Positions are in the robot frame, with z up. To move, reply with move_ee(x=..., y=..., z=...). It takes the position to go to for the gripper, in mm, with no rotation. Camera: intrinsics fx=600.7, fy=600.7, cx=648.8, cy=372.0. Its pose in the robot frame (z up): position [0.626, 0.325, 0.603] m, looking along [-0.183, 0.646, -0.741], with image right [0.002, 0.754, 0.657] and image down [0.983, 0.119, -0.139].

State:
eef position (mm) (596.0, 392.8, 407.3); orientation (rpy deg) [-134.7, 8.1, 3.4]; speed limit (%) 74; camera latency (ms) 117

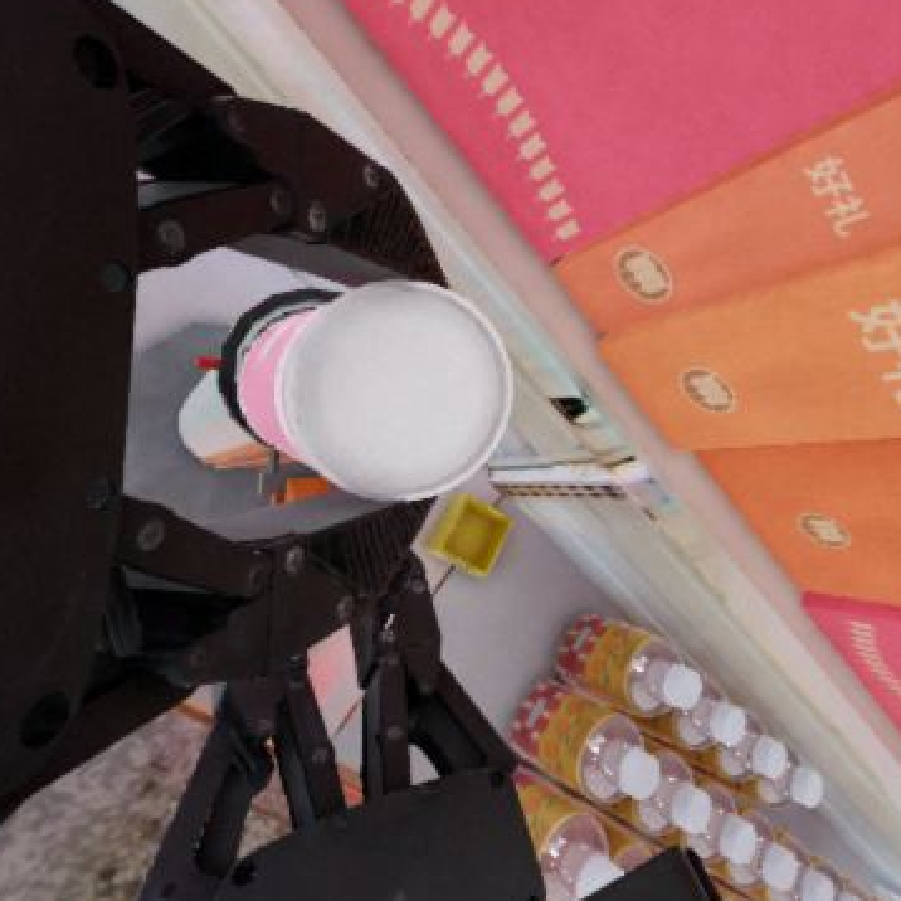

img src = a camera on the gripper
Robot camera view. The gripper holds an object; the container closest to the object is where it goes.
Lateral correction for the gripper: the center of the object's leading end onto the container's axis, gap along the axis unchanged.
move_ee(x=585.6, y=397.5, z=407.3)
